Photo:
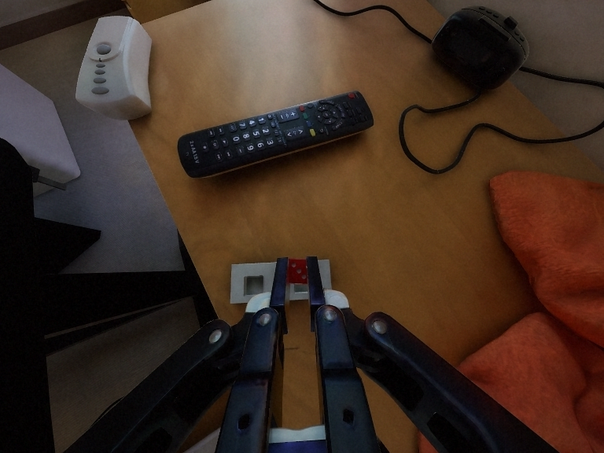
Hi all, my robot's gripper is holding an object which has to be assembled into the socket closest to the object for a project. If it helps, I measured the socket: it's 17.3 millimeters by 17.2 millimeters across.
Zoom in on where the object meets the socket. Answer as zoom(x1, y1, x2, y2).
zoom(250, 220, 350, 320)
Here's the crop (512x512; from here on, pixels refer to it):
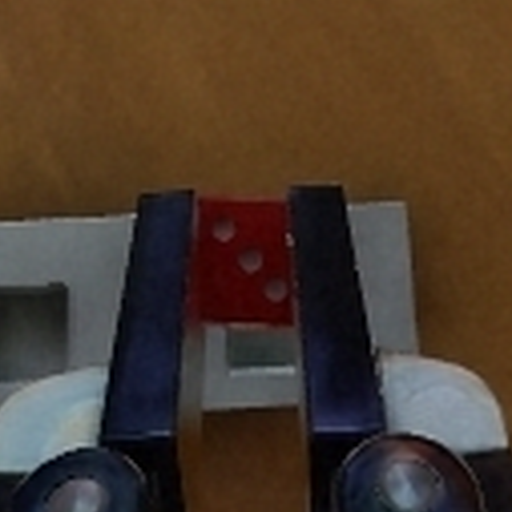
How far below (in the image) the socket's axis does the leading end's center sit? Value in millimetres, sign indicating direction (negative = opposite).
-10.3
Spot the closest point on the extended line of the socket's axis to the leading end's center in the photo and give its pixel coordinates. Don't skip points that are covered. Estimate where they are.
[282, 348]
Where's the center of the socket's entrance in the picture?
[272, 323]
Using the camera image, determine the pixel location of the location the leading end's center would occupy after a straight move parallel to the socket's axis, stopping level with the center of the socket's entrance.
[251, 263]
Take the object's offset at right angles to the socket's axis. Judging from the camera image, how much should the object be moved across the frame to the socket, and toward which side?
3.9 mm toward the right
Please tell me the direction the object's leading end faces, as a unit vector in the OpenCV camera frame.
[0.02, 0.36, 0.93]
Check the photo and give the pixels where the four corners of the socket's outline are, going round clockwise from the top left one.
[222, 275], [318, 270], [324, 372], [225, 377]
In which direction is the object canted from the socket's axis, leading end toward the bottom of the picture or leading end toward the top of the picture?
down
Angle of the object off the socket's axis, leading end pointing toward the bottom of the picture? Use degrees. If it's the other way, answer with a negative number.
+9
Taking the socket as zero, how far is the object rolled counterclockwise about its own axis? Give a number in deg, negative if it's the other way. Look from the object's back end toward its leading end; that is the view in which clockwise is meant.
-6
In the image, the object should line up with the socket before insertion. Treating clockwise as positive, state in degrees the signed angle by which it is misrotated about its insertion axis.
+6°
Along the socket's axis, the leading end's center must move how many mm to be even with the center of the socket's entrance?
Can't tell exactly from nearly end-on: about 25 to 43 mm. A side view would settle it.
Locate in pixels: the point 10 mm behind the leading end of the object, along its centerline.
[251, 263]
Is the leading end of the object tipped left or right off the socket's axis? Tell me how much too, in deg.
right, 3°
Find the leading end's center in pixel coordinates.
[254, 271]
